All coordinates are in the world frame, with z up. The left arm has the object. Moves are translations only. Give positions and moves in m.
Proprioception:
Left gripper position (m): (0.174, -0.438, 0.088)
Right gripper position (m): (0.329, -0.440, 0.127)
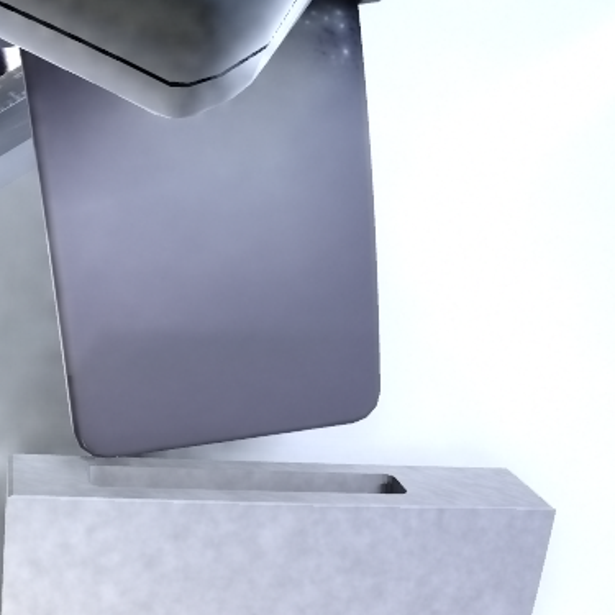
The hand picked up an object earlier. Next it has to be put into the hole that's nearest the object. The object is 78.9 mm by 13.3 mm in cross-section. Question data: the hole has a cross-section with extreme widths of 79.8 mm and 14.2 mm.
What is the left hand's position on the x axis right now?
0.174
